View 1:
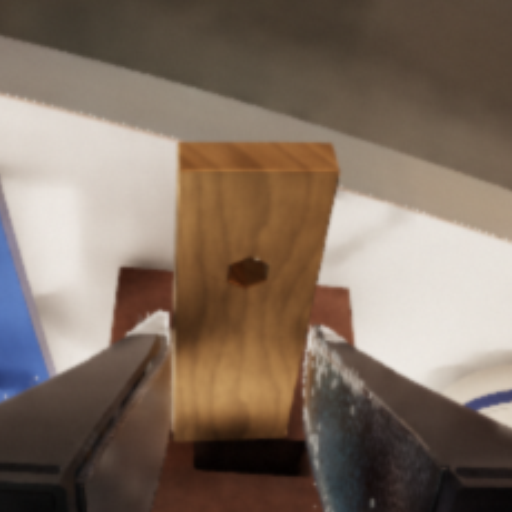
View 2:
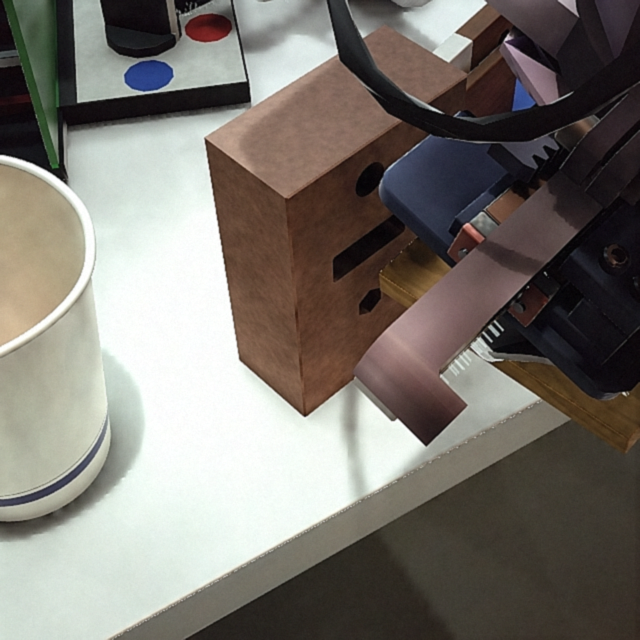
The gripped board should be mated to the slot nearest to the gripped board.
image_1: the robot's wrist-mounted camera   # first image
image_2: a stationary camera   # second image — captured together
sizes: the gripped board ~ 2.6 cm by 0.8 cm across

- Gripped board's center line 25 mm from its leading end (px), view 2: (479, 298)
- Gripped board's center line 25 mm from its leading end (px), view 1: (235, 361)
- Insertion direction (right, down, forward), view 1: [-0.18, 0.61, 0.77]
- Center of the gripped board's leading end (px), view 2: (408, 252)
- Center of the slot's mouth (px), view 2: (369, 244)
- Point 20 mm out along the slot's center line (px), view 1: (266, 409)
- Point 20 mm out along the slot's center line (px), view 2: (422, 282)

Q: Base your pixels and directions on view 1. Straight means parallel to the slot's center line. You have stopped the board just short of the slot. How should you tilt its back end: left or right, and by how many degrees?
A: Right, 4°

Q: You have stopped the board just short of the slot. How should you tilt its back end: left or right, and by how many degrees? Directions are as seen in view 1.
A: Right, 4°
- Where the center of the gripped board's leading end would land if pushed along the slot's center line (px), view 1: (224, 445)

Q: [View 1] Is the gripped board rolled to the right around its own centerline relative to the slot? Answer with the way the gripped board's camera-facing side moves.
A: Yes

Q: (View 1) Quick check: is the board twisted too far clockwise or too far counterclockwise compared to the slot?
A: counterclockwise
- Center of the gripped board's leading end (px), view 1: (228, 426)
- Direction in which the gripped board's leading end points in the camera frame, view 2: [-0.73, -0.52, 0.44]
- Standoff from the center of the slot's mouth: 0.0083 m
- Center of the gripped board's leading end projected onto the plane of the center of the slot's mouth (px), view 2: (387, 236)
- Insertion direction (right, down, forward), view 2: [-0.68, -0.55, 0.48]
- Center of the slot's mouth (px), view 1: (253, 455)
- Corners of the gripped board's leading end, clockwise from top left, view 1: (171, 414), (281, 410), (285, 438), (173, 443)

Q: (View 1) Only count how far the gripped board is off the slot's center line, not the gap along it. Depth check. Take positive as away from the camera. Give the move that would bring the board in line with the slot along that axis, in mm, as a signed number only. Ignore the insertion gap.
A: -0.8
